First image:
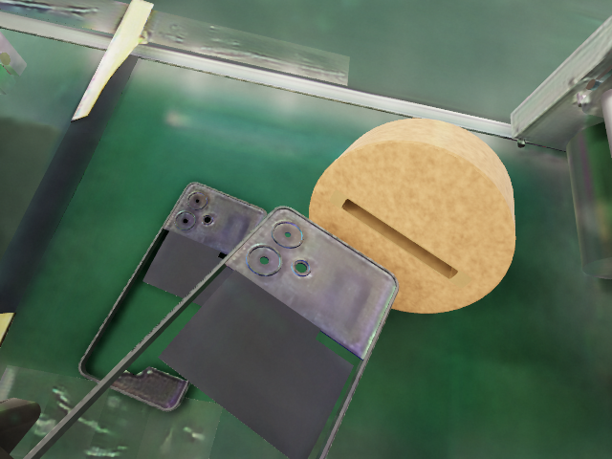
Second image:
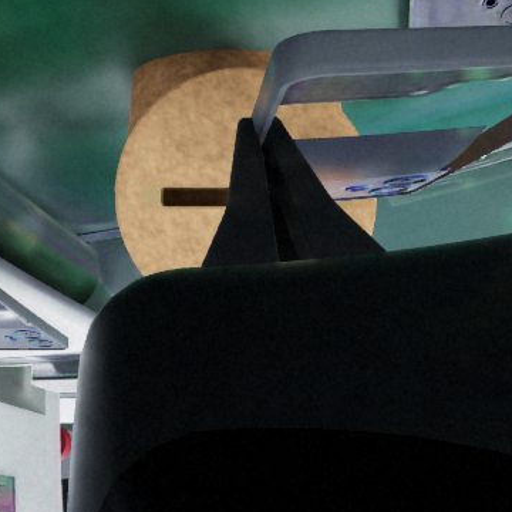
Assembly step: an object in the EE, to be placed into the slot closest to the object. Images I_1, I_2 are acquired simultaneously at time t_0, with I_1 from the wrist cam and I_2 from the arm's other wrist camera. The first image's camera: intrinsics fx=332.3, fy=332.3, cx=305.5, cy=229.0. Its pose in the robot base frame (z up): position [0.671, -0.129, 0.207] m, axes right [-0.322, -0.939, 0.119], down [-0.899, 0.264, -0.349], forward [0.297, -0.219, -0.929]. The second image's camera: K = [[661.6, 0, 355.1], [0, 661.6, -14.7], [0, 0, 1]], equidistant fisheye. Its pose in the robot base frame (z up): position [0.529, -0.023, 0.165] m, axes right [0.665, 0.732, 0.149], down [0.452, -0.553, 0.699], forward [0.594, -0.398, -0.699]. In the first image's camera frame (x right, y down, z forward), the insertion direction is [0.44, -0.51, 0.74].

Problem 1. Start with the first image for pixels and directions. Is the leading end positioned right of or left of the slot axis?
Left

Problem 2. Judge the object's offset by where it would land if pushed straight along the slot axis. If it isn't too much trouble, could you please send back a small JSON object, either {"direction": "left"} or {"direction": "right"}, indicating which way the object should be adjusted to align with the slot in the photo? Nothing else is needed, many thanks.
{"direction": "right"}

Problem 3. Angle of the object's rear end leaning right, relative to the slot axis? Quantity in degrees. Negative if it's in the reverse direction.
-1.2

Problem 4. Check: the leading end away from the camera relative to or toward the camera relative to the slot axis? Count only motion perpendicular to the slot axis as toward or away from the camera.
Toward

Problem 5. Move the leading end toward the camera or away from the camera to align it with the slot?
Away

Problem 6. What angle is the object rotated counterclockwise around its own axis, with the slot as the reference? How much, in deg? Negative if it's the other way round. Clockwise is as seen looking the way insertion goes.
+2.2

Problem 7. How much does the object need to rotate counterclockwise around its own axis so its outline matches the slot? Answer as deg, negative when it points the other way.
-2.2

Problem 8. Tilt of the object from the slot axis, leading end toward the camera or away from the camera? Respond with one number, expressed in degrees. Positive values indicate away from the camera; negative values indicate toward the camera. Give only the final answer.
-8.6

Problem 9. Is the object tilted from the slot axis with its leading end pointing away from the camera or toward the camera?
Toward
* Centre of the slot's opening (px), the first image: (398, 238)
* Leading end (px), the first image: (338, 241)
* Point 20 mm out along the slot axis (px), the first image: (389, 257)
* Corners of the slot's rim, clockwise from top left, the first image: (346, 197), (459, 271), (449, 279), (340, 207)
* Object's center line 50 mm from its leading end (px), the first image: (289, 312)
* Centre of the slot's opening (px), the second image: (247, 196)
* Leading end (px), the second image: (322, 194)
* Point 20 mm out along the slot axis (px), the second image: (251, 196)
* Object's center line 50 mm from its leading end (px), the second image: (349, 169)
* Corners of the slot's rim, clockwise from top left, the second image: (160, 187), (332, 185), (333, 203), (160, 206)
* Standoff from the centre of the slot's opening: 32.9 mm
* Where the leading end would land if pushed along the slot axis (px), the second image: (309, 195)
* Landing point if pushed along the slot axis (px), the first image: (358, 212)

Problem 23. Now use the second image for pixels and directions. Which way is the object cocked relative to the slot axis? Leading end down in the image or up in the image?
Down
